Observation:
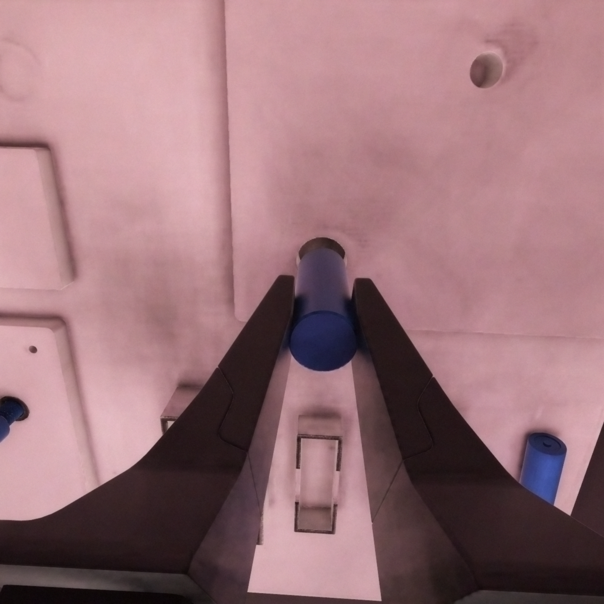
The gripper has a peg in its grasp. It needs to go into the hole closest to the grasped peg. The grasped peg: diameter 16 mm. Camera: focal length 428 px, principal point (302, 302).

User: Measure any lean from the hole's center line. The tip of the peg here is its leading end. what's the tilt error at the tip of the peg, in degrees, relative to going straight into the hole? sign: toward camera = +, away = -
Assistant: +2°
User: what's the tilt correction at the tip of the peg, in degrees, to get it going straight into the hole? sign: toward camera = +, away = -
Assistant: -2°
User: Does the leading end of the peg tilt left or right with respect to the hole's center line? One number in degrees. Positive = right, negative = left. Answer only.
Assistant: -1
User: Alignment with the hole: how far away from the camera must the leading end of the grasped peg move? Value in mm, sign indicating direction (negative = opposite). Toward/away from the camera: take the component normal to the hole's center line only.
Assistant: -1.8
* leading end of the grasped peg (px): (321, 270)
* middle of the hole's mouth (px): (321, 262)
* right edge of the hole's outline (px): (347, 262)
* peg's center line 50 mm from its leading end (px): (323, 342)
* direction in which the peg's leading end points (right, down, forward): [0.04, -0.40, 0.92]
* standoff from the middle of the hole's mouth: 3.3 mm
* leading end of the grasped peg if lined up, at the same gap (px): (321, 265)
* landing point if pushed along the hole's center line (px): (321, 267)
